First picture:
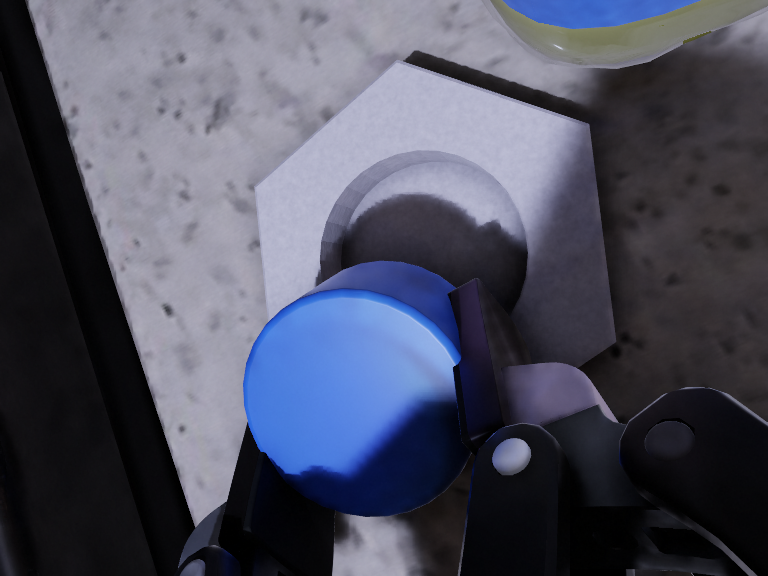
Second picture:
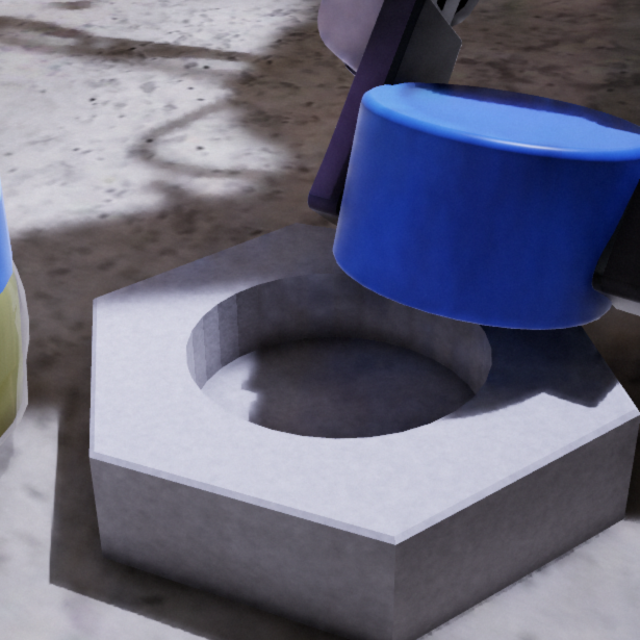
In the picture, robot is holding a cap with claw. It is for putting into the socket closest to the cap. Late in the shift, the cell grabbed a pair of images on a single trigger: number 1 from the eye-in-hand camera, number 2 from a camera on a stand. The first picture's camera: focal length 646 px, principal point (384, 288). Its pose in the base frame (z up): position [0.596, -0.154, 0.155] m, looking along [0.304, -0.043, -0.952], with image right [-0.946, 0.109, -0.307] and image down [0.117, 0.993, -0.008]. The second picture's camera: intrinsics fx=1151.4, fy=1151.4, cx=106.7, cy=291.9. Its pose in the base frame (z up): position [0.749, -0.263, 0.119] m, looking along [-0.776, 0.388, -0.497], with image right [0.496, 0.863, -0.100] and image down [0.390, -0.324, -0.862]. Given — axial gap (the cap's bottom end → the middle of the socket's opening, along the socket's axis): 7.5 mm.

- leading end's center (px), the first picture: (391, 358)
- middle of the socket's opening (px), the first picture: (418, 256)
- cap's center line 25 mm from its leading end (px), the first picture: (356, 406)
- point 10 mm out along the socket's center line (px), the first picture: (405, 254)
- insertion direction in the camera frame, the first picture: [0.31, 0.01, 0.95]
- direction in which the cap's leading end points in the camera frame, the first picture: [0.25, -0.23, 0.94]
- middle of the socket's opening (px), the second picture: (334, 346)
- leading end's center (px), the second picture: (466, 277)
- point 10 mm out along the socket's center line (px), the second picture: (334, 291)
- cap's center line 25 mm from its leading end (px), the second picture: (503, 119)
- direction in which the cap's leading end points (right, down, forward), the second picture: [-0.10, 0.92, 0.37]
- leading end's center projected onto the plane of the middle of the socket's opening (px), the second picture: (464, 318)
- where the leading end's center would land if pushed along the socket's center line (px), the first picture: (401, 355)
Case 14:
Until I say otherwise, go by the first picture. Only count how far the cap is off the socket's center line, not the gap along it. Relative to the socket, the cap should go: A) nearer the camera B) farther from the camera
A
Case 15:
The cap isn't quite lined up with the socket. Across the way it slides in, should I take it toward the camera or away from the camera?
toward
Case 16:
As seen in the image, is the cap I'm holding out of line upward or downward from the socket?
downward
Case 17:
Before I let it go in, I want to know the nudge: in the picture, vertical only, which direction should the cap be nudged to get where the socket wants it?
Up
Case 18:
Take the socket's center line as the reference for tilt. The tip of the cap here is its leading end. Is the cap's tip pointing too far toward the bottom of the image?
No
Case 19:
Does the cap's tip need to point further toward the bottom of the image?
Yes
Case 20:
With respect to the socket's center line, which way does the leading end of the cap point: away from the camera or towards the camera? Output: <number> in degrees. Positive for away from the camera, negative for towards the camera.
2
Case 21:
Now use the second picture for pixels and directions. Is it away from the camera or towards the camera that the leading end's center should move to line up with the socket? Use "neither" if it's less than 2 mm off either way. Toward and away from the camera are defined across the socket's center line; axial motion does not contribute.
towards
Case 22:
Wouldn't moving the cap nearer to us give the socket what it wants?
Yes
